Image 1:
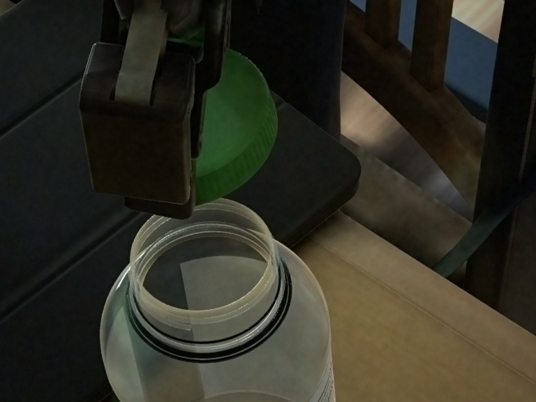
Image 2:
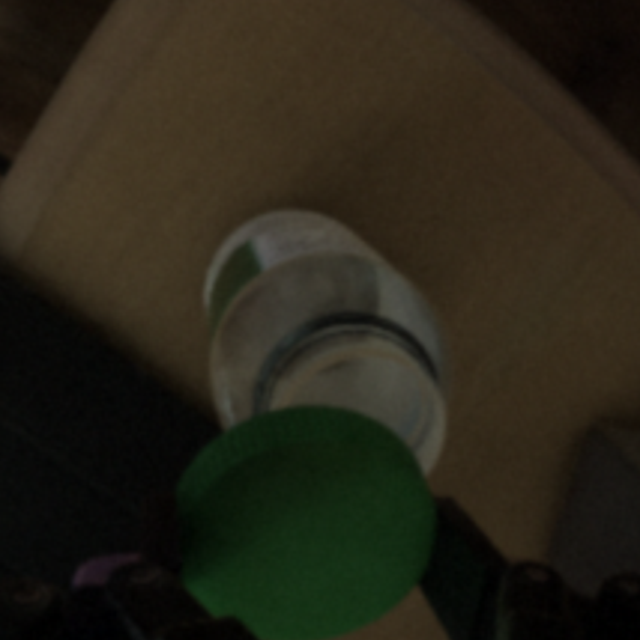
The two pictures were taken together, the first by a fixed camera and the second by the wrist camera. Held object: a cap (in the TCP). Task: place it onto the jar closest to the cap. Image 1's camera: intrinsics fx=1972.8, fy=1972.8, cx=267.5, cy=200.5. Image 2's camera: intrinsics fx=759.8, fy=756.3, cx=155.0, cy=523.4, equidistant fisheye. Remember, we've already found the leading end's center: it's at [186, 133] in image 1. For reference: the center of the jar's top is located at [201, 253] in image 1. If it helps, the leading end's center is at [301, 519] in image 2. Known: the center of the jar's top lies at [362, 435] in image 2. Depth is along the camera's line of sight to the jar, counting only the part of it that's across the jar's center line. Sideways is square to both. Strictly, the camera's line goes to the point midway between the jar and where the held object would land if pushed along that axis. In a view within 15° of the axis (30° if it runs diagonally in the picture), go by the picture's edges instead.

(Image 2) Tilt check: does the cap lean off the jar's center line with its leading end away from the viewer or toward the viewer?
toward
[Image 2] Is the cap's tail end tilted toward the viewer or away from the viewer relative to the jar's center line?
away
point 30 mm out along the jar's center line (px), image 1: [192, 197]
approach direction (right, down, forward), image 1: [0.07, 0.61, 0.79]
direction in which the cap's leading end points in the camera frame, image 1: [0.18, 0.59, 0.79]
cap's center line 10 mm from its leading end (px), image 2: [307, 547]
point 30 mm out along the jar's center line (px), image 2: [387, 489]
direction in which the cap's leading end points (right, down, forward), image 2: [0.01, -0.61, 0.79]
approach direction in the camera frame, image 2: [0.04, -0.52, 0.85]
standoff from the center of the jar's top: 36 mm
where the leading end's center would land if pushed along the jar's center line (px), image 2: [284, 450]
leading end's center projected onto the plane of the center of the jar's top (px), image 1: [197, 201]
